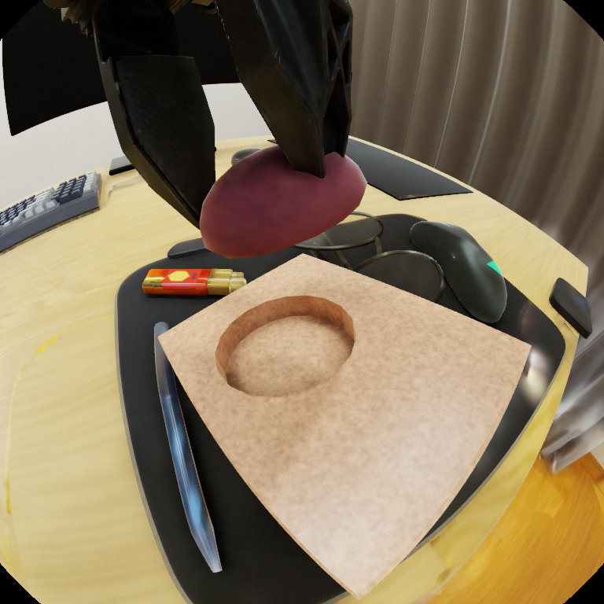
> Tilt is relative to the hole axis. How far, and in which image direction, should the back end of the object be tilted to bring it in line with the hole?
9° to the right

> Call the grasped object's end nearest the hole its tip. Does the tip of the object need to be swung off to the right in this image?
No.

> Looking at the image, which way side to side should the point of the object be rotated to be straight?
Left

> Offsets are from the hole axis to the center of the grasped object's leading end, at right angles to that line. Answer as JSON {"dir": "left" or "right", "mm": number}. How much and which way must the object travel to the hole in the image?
{"dir": "left", "mm": 9}

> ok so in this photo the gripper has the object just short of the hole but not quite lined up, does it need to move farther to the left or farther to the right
farther to the left

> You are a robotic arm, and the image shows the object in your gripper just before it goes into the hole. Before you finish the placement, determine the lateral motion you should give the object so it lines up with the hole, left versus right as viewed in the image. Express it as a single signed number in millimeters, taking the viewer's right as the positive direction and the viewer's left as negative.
-9 mm

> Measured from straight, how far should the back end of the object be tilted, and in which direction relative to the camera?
2°, away from the camera

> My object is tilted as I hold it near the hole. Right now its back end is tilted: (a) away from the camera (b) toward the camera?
b

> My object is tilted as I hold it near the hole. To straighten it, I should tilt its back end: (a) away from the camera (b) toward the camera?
a
